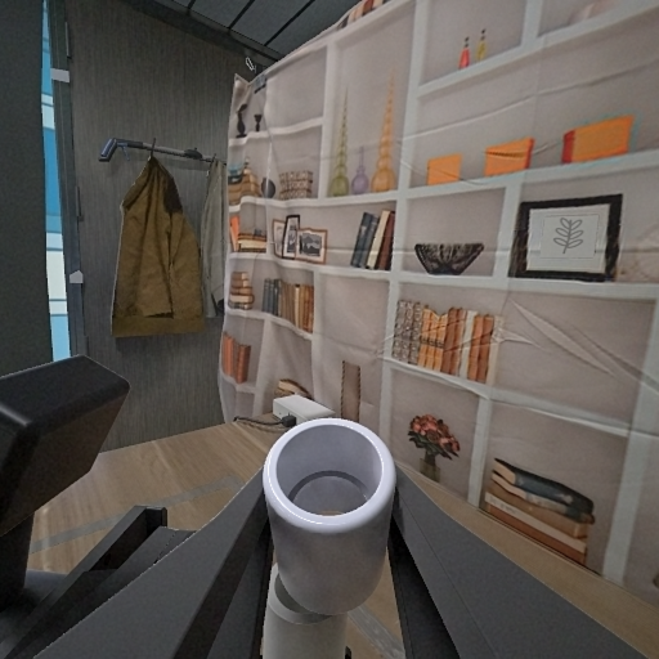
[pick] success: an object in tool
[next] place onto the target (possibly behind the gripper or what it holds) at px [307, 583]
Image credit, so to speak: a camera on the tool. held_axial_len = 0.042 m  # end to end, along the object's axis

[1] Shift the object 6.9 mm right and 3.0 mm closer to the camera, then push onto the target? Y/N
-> No. That move goes the wrong way. Tilt the object's top 3° right and 23° farther from the camera, pivoting on its lower end. Shift the object 6.9 mm left and 3.0 mm closer to the camera. Then slide it straight on.
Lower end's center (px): (330, 551)
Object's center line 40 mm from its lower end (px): (329, 470)
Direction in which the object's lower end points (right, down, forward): [0.01, 0.85, 0.53]
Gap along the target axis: 8.5 mm
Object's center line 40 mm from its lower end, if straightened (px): (336, 431)
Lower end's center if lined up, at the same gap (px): (308, 558)
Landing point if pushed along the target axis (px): (329, 575)
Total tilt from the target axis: 23°
